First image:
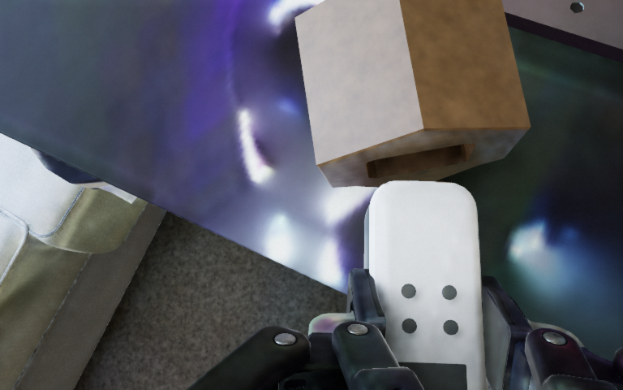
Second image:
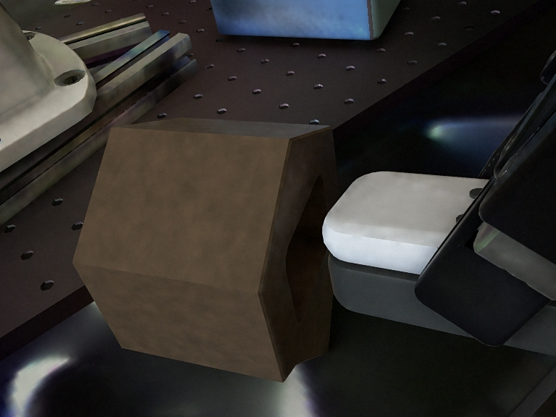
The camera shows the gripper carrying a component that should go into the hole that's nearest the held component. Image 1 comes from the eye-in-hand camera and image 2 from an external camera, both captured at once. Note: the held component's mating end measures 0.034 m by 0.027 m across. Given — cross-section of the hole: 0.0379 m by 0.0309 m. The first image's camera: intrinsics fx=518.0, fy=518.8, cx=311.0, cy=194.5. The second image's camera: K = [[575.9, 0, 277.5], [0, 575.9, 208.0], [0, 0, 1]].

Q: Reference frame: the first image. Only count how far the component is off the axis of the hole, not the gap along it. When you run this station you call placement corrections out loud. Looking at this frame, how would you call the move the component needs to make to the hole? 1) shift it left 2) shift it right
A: 2
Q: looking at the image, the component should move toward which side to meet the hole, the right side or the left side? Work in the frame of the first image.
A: the right side
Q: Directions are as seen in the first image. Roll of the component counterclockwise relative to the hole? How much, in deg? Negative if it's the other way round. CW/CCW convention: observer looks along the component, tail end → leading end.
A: -9.4
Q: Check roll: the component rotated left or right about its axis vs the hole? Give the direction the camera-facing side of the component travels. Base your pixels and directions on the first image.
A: right
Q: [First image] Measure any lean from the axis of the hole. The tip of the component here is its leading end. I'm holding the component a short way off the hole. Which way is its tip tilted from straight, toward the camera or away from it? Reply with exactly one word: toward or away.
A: away
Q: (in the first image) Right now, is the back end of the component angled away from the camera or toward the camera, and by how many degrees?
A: Toward the camera, 8.0 degrees
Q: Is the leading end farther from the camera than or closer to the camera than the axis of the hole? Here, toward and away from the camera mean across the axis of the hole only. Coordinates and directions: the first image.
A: closer
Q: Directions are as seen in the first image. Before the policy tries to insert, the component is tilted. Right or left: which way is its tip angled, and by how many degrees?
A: Right, 8.3 degrees
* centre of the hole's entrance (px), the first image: [418, 162]
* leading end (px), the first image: [416, 190]
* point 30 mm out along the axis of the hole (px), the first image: [433, 243]
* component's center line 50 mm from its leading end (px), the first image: [421, 342]
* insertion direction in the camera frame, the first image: [-0.14, -0.97, 0.19]
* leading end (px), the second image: [342, 235]
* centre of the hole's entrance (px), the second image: [310, 247]
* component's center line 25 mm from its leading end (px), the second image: [430, 247]
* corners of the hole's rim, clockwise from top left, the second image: [321, 168], [330, 238], [298, 328], [283, 258]
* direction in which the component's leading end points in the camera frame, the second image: [-0.85, -0.11, 0.51]
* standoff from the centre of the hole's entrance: 11.8 mm
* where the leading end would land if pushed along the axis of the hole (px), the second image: [302, 230]
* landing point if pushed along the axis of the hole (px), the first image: [410, 157]
